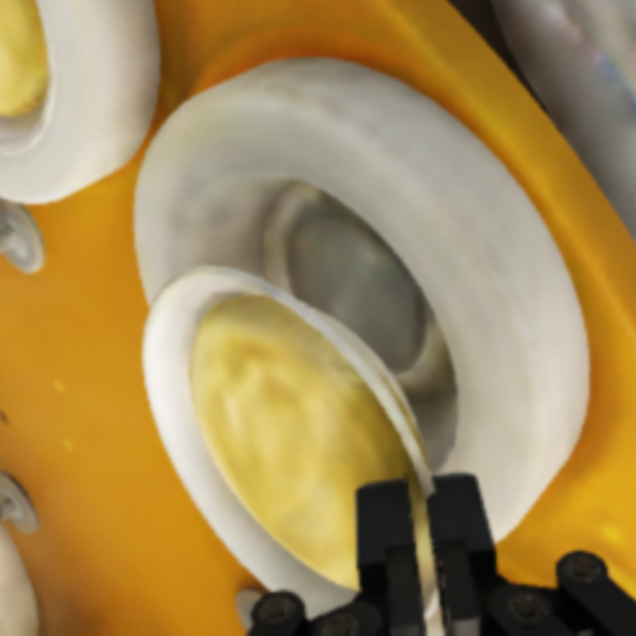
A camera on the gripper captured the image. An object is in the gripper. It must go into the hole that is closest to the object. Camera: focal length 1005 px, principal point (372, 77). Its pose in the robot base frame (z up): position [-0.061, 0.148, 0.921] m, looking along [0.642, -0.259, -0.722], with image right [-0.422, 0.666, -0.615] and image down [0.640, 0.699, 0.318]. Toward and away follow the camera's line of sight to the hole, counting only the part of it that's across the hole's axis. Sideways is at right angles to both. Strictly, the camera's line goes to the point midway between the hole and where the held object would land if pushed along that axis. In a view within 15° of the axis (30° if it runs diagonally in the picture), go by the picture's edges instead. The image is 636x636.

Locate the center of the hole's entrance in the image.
(308, 336)
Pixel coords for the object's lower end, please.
(328, 412)
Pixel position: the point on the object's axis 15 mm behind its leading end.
(274, 457)
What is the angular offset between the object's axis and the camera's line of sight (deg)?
57°
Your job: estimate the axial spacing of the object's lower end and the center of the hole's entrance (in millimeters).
5.0 mm
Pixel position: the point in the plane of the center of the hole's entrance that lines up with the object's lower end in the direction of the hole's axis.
(344, 398)
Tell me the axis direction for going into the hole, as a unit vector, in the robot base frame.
[0.00, 0.00, -1.00]
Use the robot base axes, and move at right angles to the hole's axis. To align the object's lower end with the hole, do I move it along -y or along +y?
-y
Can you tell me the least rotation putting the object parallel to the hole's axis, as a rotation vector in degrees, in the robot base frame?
[-1, -1, 0]
